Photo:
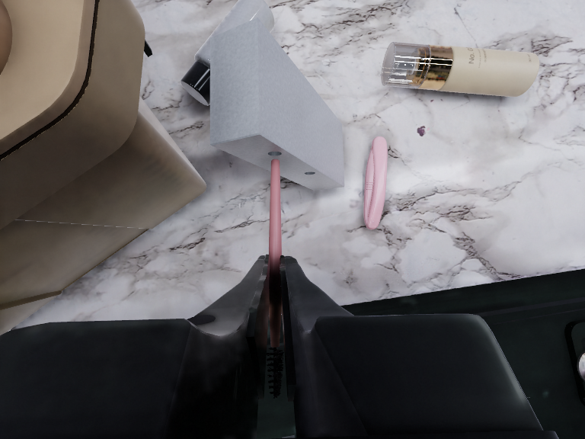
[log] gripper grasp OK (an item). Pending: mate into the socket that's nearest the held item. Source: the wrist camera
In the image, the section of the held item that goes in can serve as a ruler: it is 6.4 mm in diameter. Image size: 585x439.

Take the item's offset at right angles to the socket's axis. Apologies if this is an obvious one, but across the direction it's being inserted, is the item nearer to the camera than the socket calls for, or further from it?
further
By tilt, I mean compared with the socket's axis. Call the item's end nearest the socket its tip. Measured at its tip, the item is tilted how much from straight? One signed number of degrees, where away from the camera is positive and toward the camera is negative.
+5°
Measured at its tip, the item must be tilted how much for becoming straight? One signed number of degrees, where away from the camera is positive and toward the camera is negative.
-5°
